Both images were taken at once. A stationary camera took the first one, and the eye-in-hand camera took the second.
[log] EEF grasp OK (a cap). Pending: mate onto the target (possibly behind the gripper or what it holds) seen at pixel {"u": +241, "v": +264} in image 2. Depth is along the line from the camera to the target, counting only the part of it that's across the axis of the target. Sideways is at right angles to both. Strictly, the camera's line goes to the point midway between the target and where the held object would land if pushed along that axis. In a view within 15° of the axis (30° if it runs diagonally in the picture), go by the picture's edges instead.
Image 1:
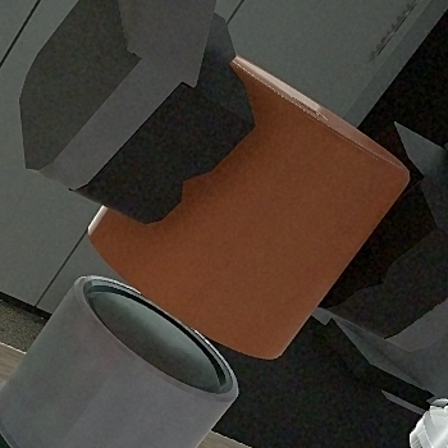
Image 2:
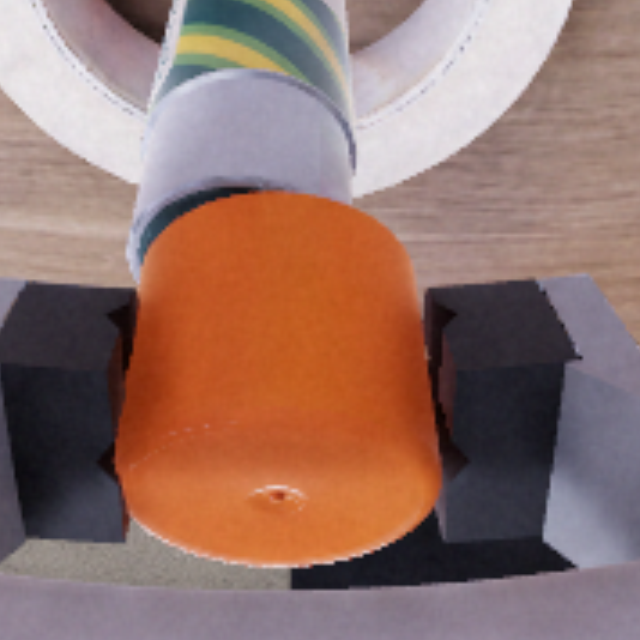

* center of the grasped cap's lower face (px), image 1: [184, 288]
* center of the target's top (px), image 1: [158, 334]
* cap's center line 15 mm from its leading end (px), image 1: [260, 179]
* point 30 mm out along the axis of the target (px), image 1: [310, 129]
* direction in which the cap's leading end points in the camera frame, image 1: [-0.50, 0.78, 0.38]
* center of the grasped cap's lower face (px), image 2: [277, 290]
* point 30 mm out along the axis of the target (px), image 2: [225, 500]
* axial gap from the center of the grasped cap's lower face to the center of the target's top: 8.2 mm
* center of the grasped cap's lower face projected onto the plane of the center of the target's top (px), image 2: [279, 234]
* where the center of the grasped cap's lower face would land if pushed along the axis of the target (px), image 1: [144, 343]
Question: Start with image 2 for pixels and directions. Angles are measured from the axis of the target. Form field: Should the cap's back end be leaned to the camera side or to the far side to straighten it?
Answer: The back end should be leaned 2° to the camera side.
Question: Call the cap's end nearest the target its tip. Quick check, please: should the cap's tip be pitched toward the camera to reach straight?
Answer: No
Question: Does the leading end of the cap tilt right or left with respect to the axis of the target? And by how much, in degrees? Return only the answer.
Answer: 1 degree left
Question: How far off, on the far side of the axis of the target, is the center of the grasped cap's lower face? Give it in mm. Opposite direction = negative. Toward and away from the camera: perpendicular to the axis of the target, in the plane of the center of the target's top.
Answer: -4.7
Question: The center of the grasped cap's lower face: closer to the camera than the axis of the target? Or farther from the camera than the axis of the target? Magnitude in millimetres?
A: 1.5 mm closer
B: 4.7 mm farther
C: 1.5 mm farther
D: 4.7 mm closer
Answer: D
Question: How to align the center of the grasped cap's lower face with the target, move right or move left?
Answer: left
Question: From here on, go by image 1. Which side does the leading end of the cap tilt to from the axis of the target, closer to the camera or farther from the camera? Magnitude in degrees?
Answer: 1 degree closer
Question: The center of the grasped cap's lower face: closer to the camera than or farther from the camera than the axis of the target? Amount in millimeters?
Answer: 6.0 mm closer
